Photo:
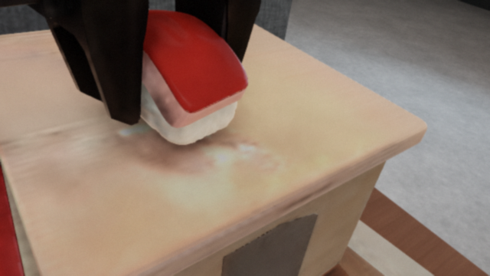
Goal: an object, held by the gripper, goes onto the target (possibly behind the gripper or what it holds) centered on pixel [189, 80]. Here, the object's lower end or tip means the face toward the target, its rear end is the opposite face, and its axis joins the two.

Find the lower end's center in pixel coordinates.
(167, 102)
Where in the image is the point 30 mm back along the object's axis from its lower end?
(172, 26)
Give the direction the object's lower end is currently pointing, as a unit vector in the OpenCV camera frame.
[-0.18, 0.75, 0.63]
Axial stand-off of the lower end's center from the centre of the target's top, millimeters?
6.3 mm
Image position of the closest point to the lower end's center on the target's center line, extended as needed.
(189, 67)
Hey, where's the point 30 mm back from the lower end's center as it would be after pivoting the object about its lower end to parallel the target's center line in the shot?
(167, 22)
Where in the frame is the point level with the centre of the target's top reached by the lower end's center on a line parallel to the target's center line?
(168, 116)
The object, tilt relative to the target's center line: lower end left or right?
left
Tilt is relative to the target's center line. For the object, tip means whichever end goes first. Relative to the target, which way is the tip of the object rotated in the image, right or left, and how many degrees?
Left, 3 degrees
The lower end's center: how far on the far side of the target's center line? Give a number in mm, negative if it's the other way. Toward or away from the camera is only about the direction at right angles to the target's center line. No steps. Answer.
-29.2
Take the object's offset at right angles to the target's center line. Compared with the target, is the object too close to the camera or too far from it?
Too close
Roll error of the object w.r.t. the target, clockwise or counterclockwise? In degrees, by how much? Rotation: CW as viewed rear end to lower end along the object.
counterclockwise, 9°
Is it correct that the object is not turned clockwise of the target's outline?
Yes
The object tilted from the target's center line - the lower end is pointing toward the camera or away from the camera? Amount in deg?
away, 4°
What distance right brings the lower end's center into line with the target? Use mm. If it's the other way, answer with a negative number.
+8.3
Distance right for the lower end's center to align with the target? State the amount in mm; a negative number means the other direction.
+8.3
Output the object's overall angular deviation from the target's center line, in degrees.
5°
